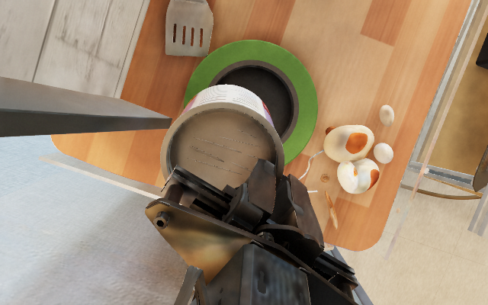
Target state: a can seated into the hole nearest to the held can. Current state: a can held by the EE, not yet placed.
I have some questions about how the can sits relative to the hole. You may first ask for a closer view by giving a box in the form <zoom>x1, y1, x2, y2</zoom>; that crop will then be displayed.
<zoom>80, 10, 330, 260</zoom>
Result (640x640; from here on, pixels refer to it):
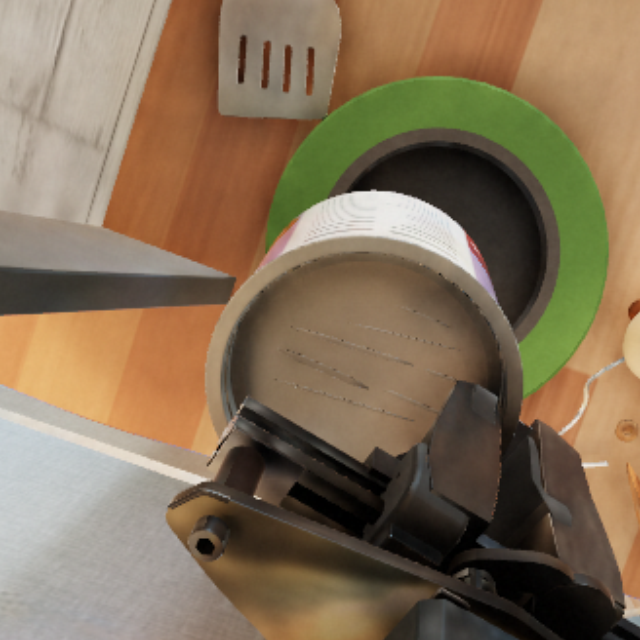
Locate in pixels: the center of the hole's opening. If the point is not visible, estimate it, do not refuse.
[438, 253]
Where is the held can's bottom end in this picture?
[374, 310]
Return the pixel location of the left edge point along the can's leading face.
[255, 309]
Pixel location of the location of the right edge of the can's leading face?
[493, 311]
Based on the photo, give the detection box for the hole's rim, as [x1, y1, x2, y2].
[328, 141, 547, 362]
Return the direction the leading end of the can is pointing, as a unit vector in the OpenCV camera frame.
[-0.01, -0.37, 0.93]
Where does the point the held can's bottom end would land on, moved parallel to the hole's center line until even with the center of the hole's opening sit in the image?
[376, 305]
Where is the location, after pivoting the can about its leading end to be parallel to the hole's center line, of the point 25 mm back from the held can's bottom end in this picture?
[373, 314]
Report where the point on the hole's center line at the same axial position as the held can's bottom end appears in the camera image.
[446, 249]
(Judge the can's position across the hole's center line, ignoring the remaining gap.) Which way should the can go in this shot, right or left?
It should go right.
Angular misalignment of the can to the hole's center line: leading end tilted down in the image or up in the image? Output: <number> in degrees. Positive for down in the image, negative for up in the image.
-15.7
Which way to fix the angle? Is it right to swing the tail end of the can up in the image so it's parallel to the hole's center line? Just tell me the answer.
Yes
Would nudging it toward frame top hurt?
No
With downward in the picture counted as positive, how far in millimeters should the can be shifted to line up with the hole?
-15.8 mm
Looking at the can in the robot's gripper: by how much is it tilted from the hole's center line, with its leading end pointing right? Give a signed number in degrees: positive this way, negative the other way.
1.4
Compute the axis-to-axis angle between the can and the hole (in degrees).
15.8
